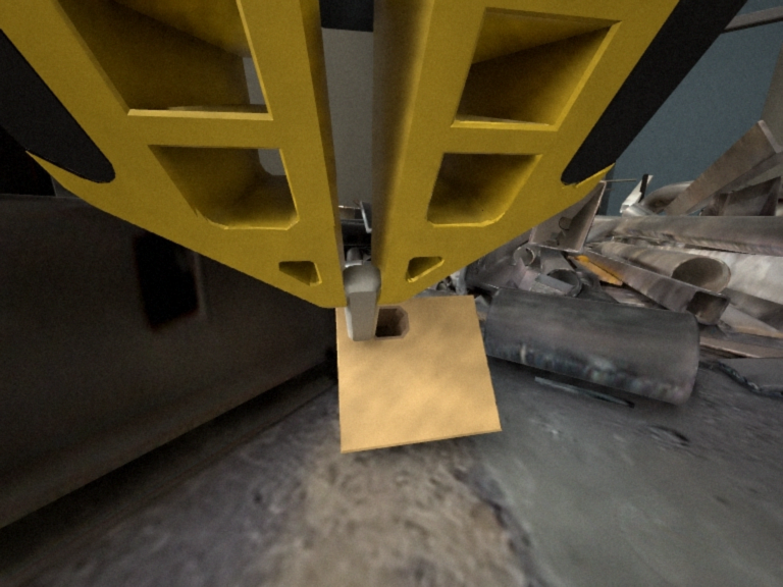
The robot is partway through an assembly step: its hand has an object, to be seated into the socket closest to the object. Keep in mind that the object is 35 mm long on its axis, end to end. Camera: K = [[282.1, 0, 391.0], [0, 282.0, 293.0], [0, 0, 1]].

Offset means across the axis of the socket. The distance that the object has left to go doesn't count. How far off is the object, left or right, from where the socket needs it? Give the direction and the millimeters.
7.6 mm left

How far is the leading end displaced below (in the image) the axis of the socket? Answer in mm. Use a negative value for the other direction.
3.5

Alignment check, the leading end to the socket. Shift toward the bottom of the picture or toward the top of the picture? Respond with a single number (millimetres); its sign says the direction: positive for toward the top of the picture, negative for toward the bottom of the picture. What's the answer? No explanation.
3.5

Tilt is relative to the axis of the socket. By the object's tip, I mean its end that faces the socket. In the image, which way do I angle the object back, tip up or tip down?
Tip up

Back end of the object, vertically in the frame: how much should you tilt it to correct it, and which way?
3.5°, down
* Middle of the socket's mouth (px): (387, 322)
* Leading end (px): (361, 333)
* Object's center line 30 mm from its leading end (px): (361, 287)
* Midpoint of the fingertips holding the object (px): (360, 291)
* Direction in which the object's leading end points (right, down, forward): [-0.10, 0.41, 0.91]
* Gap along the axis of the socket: 0.5 mm
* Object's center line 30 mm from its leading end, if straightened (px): (371, 296)
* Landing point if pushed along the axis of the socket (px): (361, 333)
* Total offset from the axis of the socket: 8.3 mm
